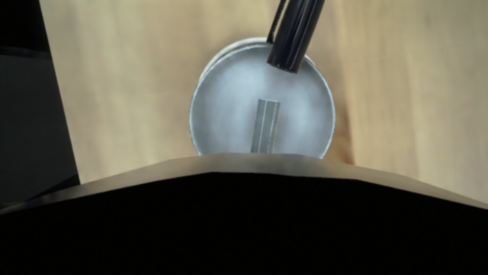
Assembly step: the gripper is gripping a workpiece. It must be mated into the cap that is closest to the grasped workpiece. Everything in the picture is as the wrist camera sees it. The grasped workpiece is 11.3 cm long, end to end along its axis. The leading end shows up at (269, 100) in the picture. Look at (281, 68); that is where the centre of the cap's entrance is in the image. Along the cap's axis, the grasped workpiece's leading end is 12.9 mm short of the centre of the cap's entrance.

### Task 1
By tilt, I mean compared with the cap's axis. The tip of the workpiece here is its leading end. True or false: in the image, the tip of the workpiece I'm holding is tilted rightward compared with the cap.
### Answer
False
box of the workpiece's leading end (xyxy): [258, 98, 281, 102]
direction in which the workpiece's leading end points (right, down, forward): [0.15, -0.98, -0.16]
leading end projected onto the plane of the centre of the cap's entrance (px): (281, 68)
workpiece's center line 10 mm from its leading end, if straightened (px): (260, 124)
